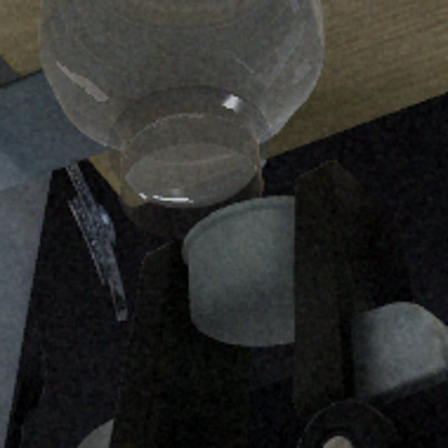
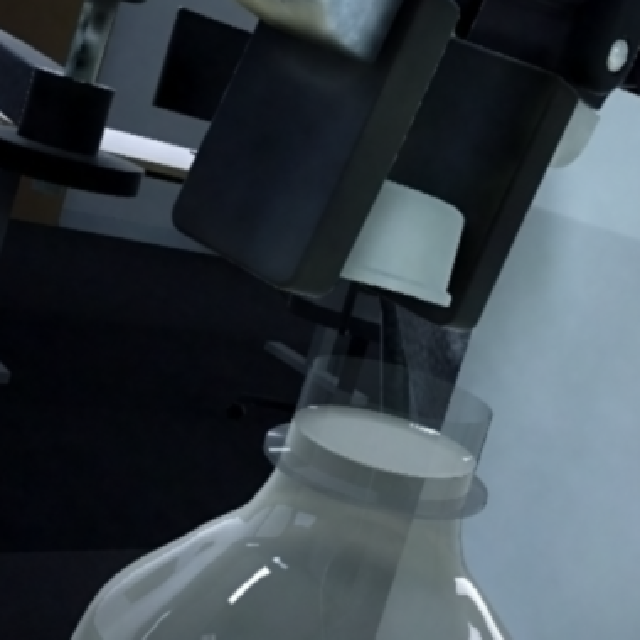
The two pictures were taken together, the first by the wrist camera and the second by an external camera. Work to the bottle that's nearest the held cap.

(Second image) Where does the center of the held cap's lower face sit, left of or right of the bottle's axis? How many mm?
left, 11.9 mm
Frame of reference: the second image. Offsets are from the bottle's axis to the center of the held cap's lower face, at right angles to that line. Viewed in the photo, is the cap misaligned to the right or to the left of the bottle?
Left
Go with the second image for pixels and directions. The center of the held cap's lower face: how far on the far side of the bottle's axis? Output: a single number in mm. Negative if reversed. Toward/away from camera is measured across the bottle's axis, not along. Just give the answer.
-3.4
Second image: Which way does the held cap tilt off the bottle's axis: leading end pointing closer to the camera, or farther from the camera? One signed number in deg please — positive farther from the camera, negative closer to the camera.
-9
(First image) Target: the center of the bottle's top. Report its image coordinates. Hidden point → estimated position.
[191, 163]
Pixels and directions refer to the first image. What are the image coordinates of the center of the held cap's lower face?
[270, 242]
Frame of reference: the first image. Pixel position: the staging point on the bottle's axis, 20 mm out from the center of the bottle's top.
[195, 251]
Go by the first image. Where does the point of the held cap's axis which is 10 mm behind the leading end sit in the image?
[275, 299]
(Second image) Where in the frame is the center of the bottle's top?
[386, 439]
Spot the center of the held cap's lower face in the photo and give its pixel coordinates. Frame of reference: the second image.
[340, 276]
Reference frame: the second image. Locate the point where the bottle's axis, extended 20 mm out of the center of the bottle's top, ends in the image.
[430, 298]
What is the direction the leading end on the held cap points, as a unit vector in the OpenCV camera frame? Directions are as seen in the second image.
[-0.27, 0.96, -0.07]
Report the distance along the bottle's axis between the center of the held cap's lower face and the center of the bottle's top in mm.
20.0 mm
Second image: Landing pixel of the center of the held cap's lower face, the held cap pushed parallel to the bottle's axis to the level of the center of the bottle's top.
[295, 422]
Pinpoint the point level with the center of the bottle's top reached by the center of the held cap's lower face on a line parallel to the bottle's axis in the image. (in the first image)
[258, 156]
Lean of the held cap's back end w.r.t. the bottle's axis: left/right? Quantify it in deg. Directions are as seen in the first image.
left, 2°
